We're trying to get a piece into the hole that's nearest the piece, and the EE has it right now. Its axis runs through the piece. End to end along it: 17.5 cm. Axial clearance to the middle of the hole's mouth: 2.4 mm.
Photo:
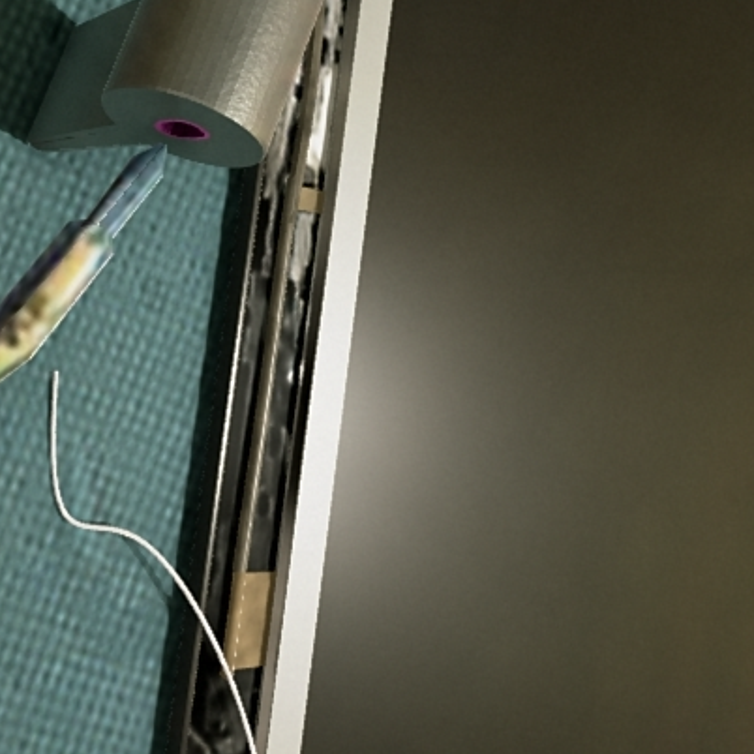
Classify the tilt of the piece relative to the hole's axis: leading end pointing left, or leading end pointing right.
Right

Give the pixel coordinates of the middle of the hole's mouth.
(180, 130)

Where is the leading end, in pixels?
(163, 143)

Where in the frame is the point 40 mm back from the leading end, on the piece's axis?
(32, 322)

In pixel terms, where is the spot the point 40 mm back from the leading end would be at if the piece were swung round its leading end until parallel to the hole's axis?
(82, 350)

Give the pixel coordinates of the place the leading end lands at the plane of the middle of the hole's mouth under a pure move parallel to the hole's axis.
(168, 132)

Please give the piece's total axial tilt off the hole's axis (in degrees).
15°

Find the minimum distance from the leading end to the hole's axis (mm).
4.0 mm
